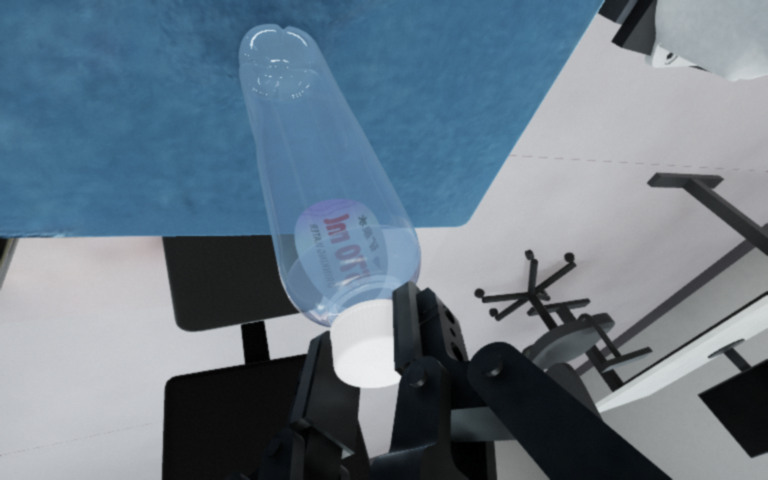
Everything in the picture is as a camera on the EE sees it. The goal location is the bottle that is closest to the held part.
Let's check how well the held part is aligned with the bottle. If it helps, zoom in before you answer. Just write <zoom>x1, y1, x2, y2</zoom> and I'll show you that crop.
<zoom>290, 260, 430, 400</zoom>
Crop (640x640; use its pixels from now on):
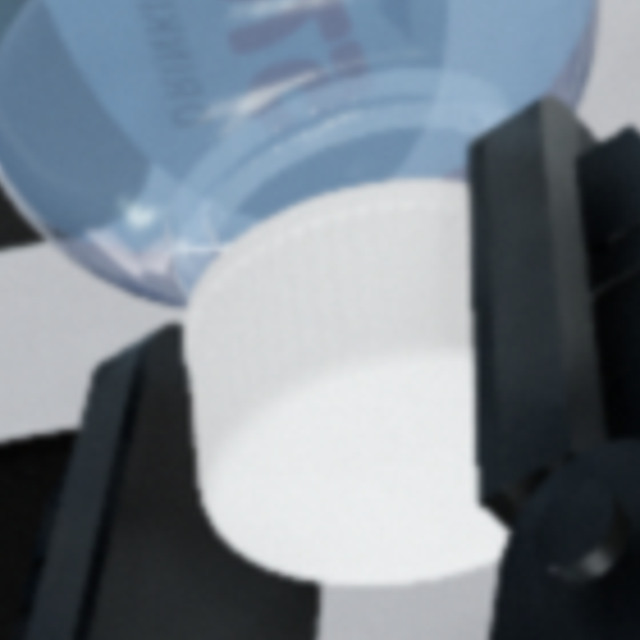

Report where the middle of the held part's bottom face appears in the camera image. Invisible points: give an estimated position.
(387, 312)

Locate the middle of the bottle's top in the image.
(361, 223)

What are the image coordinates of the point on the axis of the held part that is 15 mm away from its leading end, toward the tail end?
(415, 481)

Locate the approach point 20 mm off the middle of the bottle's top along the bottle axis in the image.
(439, 441)

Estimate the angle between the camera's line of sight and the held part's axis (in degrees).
54.0 degrees

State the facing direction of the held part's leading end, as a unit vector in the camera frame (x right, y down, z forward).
[-0.16, -0.65, 0.75]

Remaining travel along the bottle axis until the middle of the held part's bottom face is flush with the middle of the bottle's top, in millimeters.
9.3 mm

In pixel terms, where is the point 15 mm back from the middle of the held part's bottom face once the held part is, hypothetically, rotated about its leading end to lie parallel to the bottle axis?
(449, 488)

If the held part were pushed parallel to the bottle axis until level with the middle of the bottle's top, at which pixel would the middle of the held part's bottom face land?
(352, 214)

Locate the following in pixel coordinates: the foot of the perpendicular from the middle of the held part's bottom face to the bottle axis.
(396, 320)

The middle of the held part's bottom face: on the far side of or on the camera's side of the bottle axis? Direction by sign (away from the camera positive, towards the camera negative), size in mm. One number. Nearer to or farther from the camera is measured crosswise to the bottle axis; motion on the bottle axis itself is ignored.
-1.9

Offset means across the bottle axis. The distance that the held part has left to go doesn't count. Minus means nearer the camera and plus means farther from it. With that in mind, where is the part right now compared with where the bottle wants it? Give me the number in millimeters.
-1.9 mm

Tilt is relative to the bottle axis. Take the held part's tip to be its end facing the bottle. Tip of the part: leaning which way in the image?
Right

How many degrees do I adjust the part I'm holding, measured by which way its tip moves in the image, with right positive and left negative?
-8.2°

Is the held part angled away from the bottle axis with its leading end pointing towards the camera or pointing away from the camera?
away

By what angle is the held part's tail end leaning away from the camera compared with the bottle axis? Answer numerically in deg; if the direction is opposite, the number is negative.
-10.0
